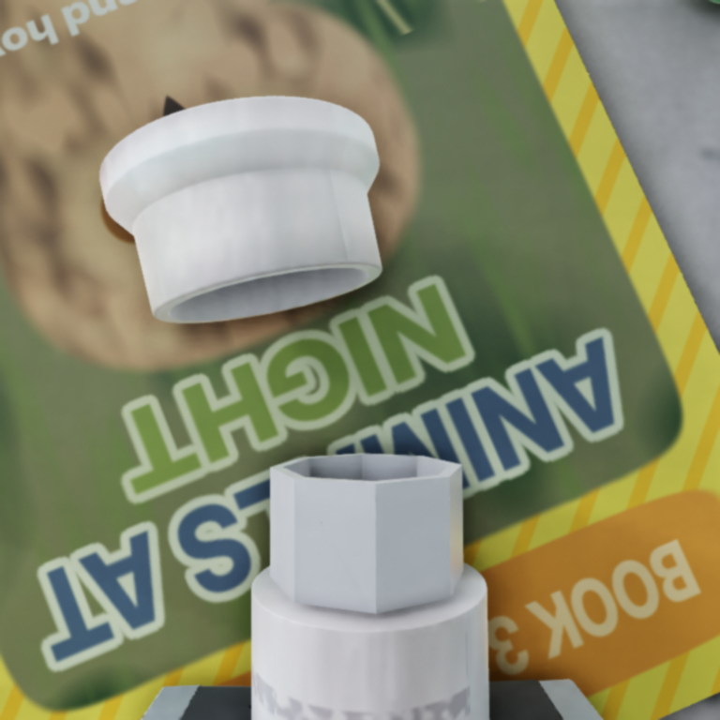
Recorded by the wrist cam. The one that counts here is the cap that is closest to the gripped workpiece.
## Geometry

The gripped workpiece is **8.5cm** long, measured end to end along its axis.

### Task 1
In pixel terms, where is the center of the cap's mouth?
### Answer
(272, 296)

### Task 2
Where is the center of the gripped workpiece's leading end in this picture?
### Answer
(367, 465)

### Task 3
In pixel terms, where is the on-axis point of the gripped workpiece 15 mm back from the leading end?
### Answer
(368, 587)

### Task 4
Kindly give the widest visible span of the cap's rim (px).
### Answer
204 px

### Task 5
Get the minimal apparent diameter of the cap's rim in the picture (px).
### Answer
35 px

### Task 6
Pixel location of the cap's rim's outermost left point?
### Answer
(171, 318)

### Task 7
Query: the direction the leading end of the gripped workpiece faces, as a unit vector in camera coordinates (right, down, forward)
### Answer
[-0.01, -1.00, 0.04]

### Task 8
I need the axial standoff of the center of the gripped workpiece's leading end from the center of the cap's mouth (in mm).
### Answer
23.3 mm

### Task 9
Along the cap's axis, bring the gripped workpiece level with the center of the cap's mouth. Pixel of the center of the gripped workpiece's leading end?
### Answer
(326, 284)

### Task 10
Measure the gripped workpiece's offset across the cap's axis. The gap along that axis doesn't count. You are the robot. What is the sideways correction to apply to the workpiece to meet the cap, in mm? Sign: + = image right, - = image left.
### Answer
-7.1 mm

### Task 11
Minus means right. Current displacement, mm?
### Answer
-7.1 mm

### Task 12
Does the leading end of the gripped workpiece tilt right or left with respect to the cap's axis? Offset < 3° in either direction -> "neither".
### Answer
right

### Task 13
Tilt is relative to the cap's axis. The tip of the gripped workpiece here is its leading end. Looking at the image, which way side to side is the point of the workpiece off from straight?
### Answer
Right

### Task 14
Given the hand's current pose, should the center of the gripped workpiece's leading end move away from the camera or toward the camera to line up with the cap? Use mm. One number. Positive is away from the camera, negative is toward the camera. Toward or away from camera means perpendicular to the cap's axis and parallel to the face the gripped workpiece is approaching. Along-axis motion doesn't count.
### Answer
+0.9

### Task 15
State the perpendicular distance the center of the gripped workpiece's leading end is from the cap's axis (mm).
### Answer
7.1 mm
